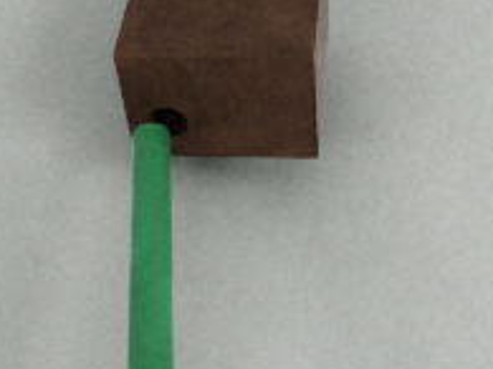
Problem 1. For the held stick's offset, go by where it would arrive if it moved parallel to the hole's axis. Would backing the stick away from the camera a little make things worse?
No

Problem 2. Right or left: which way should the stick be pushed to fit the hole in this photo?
It should be pushed to the right.

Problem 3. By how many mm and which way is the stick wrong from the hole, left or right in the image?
2.6 mm left

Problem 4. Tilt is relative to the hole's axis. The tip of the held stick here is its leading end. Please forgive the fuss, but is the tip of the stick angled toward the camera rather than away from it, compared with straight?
No

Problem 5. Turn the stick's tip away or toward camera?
toward

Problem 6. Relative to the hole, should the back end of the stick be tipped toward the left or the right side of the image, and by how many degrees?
Toward the left side, 8 degrees

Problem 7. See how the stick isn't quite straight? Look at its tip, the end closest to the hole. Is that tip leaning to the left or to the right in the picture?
Left

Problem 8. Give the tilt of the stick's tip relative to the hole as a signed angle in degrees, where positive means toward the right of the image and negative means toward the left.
-8°
